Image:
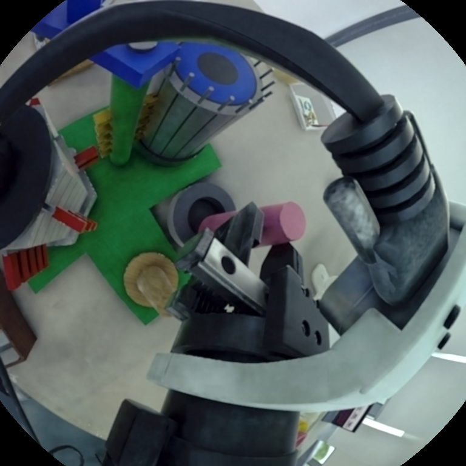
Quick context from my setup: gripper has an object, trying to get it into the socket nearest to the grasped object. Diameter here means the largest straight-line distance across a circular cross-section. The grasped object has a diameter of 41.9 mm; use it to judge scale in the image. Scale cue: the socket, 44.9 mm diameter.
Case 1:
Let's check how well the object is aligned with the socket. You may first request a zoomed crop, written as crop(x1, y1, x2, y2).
crop(170, 150, 350, 330)
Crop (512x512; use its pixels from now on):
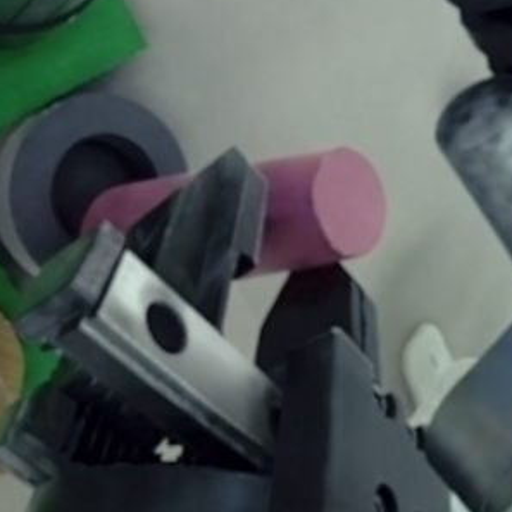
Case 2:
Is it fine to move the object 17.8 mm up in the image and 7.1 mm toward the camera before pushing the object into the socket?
Not yet. Tilt the object's tail end 7° down in the image, pivoting on its leading end. Then make that move, and slide it straight in.
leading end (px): (133, 242)
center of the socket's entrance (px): (107, 193)
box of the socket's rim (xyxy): [50, 133, 159, 253]
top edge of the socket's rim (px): (109, 133)
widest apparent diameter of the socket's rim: 121 px
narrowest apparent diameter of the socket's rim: 108 px
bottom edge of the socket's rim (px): (107, 253)
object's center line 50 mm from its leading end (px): (211, 227)
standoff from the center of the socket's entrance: 7.2 mm
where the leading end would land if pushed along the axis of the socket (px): (124, 241)
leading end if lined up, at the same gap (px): (116, 192)
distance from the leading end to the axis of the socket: 19.2 mm
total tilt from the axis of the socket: 7°
